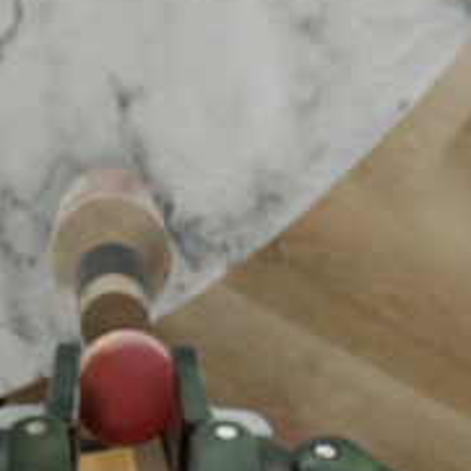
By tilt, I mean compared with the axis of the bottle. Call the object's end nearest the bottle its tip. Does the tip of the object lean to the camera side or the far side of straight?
It leans to the far side, by 9°.
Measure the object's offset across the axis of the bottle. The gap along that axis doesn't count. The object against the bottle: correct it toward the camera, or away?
toward the camera
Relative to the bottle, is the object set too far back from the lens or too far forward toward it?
Too far back from the lens, 2.4 mm.
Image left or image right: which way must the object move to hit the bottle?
Image left
